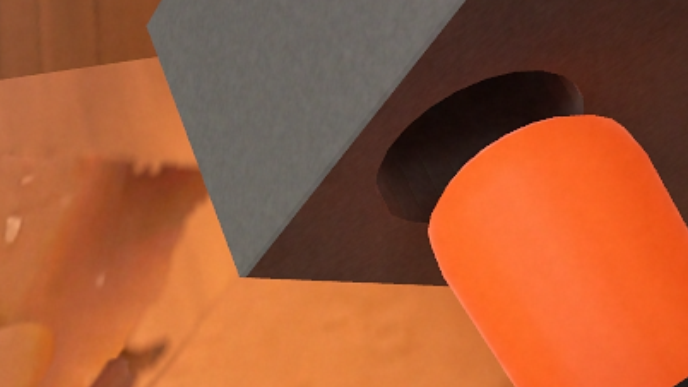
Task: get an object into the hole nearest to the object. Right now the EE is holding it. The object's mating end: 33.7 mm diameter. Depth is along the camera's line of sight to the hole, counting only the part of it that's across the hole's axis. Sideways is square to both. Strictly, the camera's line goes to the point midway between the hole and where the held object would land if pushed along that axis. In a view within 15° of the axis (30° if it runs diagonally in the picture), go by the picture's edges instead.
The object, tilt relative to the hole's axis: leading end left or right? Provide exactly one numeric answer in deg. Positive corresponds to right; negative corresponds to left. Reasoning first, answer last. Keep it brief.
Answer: Leading end at [523, 182]
30 mm back along its center line: [623, 349]
If it were straight, that would be at [619, 352]
The difference has a component of 4.9 px right
At about 7.51 px/mm, that's 4.9 / 7.51 = 0.7 mm
Its rear end leans asin(0.7 / 30) = 1° that way, so its leading end points left
Final answer: -1
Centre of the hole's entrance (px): [481, 151]
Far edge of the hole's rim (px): [508, 199]
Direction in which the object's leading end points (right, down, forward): [-0.38, -0.77, 0.52]
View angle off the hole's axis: 59 deg
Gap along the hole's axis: 8.7 mm
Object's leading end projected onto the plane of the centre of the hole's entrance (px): [499, 138]
